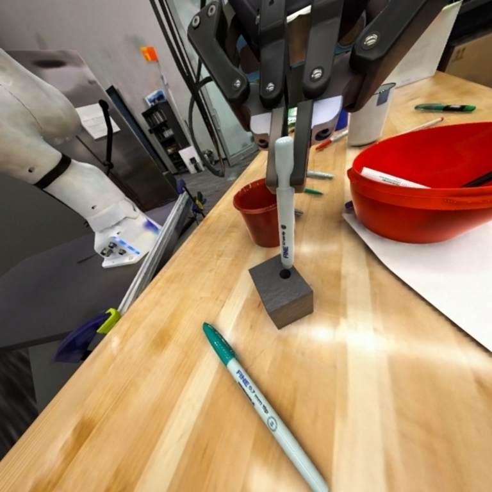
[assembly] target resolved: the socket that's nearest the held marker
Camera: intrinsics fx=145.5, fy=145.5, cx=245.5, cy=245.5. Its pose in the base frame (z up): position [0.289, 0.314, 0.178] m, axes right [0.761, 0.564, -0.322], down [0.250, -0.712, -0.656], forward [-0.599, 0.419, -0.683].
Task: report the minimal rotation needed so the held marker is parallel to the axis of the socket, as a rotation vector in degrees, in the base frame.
[2, -5, 0]
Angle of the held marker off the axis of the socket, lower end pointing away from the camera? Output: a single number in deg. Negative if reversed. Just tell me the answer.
1
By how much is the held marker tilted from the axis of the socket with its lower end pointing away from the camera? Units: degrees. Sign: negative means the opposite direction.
1
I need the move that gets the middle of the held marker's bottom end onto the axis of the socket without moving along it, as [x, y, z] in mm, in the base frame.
[-0.4, -5.1, 0.0]
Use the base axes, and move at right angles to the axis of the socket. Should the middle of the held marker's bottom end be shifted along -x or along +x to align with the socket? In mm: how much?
0.4 mm -x
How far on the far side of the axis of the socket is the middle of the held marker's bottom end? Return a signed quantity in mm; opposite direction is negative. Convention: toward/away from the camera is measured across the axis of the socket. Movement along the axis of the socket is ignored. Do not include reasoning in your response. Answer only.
3.8
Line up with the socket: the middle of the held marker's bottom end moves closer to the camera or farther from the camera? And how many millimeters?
3.8 mm closer
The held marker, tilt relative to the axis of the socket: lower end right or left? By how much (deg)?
6° left
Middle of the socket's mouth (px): (285, 274)
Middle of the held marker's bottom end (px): (287, 269)
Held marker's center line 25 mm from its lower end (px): (287, 253)
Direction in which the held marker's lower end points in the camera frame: [0.22, 0.66, 0.72]
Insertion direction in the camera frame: [0.32, 0.66, 0.68]
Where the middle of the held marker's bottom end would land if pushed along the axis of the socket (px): (287, 270)
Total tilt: 6°
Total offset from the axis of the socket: 5.1 mm
